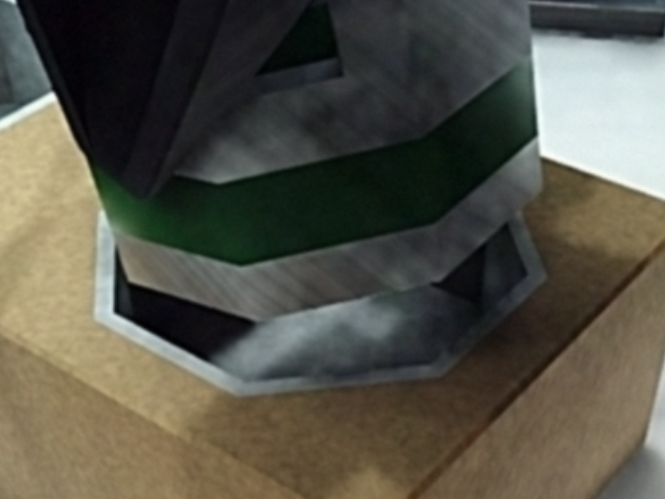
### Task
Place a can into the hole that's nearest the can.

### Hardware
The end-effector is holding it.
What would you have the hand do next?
Tilt the can's back end 9 deg right and 5 deg toward the camera, pivoting on its leading end. Shift the can 1.5 mm left and 2.2 mm away from the camera. Then guide it straight in.
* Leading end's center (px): [325, 199]
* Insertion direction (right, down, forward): [0.03, 0.70, 0.71]
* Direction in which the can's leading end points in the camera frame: [0.19, 0.75, 0.64]
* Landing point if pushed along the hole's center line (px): [327, 255]
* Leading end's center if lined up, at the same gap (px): [311, 188]
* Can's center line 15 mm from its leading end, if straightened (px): [321, 62]
